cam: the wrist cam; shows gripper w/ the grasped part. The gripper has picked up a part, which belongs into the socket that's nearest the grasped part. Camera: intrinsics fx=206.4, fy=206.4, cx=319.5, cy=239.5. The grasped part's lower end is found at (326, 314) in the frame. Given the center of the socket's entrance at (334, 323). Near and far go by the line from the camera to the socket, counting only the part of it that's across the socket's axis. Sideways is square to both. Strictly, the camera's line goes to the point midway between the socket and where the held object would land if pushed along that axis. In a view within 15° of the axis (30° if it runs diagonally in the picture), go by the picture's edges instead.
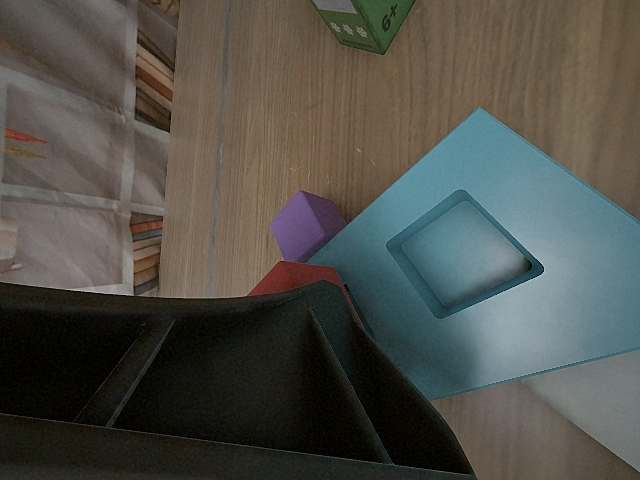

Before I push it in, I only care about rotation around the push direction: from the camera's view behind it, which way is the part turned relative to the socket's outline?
Counterclockwise
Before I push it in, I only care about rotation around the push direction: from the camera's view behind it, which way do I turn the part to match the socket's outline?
Clockwise
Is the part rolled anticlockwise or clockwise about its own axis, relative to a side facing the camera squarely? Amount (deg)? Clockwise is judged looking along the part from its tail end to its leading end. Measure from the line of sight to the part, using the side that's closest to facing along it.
anticlockwise, 20.9°
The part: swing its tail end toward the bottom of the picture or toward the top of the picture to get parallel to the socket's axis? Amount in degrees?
down, 8.4°
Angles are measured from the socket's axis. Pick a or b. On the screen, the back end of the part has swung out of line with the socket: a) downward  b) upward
b
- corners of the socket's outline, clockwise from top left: (300, 306), (341, 275), (381, 346), (327, 370)
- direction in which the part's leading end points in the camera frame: [0.68, 0.17, 0.72]
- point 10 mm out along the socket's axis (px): (324, 328)
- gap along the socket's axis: 6.4 mm
